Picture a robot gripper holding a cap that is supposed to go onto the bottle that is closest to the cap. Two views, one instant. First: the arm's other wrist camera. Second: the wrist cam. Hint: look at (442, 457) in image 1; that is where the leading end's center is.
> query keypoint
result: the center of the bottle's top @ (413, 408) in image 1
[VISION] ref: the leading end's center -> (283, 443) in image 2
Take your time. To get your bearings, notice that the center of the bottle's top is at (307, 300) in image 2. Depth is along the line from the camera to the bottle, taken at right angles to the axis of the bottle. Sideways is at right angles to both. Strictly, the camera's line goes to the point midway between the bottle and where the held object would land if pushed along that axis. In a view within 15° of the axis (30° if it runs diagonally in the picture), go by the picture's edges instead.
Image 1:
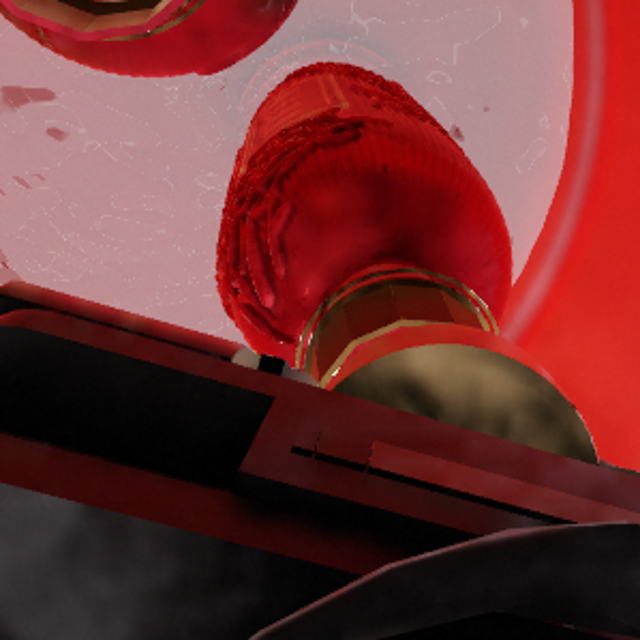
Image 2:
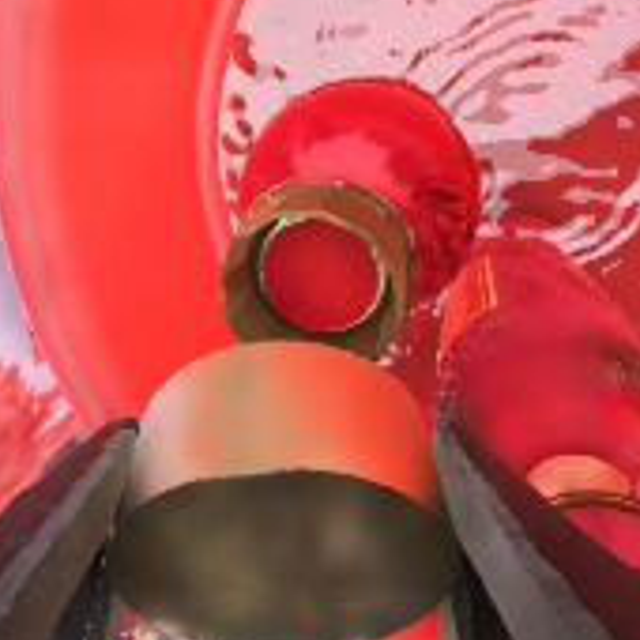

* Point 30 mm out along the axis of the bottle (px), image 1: (439, 490)
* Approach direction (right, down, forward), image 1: [-0.23, -0.46, 0.86]
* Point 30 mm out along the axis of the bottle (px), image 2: (271, 371)
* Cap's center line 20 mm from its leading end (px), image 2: (282, 563)
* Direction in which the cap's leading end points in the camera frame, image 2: [0.00, -0.54, 0.84]
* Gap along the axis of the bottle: 35.3 mm
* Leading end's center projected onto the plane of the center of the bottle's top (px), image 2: (321, 343)
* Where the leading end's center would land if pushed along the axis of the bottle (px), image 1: (411, 362)
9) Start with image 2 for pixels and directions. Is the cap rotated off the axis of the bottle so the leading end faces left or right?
Left
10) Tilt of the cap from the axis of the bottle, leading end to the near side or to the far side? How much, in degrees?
Near side, 9 degrees
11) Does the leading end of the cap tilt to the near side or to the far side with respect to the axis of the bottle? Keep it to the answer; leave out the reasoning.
Near side
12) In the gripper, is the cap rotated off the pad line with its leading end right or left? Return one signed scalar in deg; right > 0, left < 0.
-1
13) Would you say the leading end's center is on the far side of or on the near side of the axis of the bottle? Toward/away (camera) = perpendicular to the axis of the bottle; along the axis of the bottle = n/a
Far side
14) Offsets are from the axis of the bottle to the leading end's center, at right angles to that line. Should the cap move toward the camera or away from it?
toward
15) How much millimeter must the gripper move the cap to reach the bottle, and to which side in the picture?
6.8 mm to the left
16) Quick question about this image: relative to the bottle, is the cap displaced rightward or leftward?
It's displaced rightward.
